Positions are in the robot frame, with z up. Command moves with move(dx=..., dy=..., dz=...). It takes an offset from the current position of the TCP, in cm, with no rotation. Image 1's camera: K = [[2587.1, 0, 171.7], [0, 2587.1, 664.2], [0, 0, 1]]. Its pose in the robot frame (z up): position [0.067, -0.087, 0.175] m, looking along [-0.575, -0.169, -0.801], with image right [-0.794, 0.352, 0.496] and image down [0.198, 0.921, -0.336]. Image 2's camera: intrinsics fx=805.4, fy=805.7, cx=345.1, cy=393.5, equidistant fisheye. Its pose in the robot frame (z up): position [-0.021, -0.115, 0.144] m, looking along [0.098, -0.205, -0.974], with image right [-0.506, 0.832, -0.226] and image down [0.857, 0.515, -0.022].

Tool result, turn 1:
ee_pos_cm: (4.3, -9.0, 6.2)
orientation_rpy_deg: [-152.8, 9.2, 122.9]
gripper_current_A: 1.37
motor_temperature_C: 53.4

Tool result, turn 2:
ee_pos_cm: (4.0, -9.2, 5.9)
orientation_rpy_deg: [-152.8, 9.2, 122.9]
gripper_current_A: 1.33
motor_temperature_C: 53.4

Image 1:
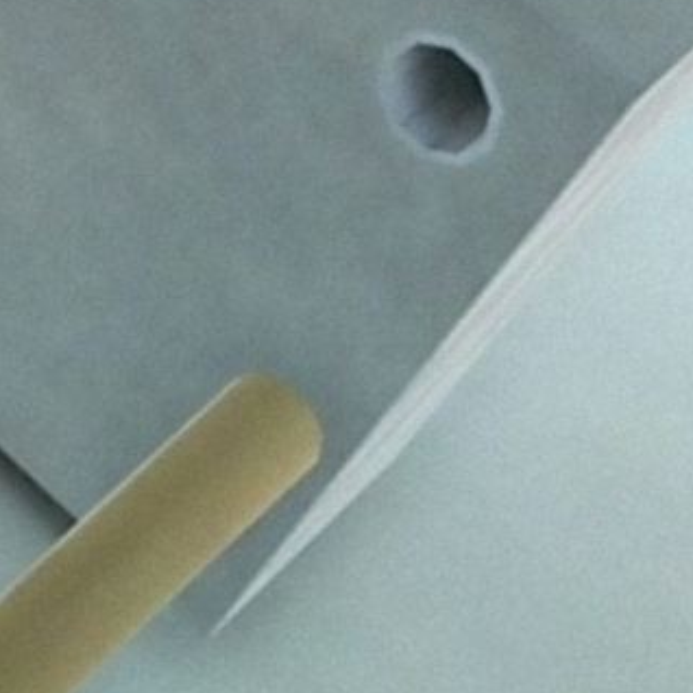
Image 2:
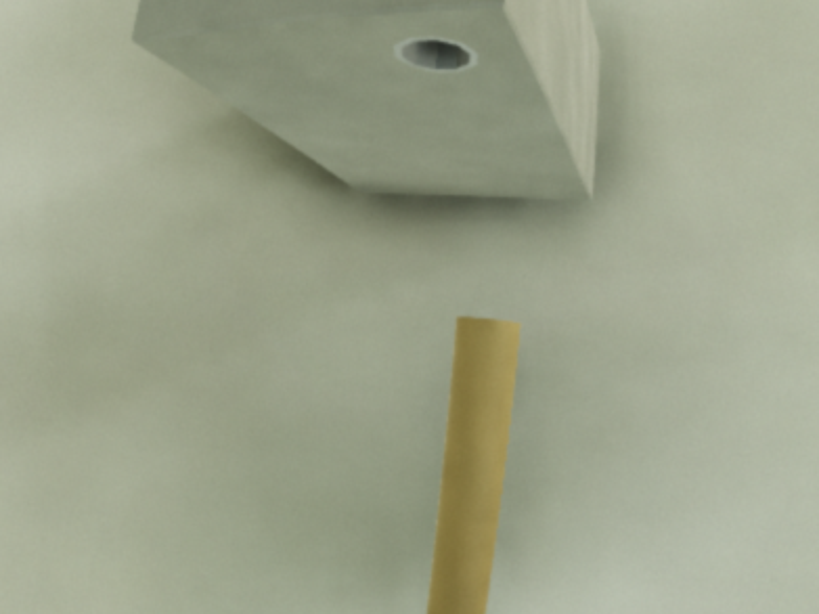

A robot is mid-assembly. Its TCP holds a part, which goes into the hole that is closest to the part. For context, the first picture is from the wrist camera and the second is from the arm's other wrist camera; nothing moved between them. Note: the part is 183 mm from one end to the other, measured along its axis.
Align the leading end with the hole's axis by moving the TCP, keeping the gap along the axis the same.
move(dx=0.3, dy=-0.8, dz=0.0)
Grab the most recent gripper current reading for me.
1.33 A
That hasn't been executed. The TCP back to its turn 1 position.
move(dx=0.3, dy=0.2, dz=0.3)
